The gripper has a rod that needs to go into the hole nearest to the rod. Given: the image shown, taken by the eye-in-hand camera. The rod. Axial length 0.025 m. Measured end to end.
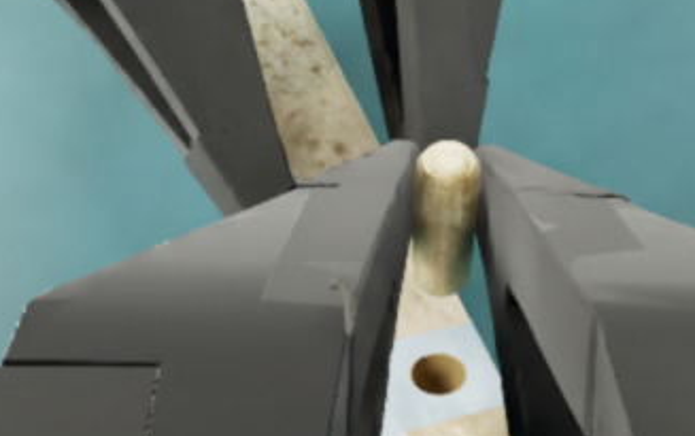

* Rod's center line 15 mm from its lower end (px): [445, 210]
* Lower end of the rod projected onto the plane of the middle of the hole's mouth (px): [439, 363]
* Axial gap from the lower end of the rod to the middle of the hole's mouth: 17.0 mm
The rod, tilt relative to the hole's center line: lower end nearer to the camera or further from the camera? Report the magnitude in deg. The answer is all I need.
Further, 12 degrees
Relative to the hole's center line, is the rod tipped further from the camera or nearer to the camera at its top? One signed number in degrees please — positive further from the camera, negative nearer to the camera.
-12
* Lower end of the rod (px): [440, 277]
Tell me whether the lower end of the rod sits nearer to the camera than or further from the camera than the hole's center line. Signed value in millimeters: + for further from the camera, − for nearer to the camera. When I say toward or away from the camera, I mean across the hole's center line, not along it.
2.1
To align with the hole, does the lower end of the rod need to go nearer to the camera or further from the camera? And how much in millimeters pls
Nearer, 2.1 mm
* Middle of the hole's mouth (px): [438, 374]
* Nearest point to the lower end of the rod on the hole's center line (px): [439, 288]
